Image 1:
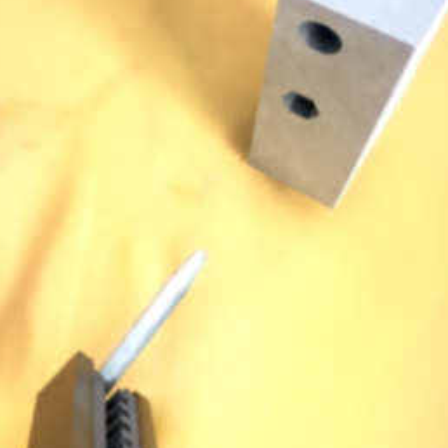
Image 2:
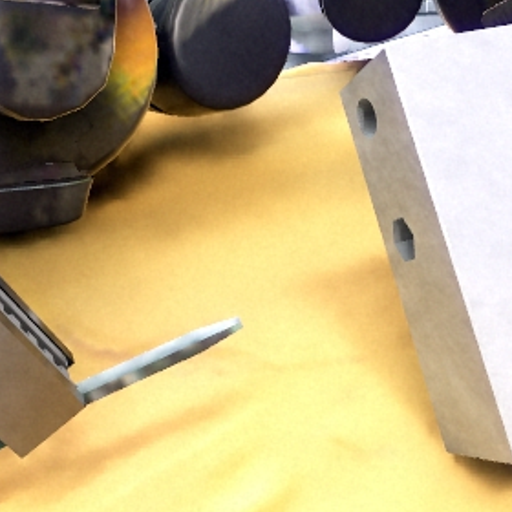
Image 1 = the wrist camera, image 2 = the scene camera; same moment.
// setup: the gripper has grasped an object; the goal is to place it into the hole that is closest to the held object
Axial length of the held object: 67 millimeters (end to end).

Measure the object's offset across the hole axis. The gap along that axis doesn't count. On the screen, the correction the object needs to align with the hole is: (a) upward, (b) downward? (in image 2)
(a) upward

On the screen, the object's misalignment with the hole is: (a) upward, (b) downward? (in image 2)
(b) downward

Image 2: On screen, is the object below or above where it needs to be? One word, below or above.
below

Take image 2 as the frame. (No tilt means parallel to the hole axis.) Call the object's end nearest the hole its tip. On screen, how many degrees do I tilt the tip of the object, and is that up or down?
11°, down

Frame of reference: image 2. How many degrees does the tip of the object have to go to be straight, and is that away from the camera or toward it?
6°, away from the camera
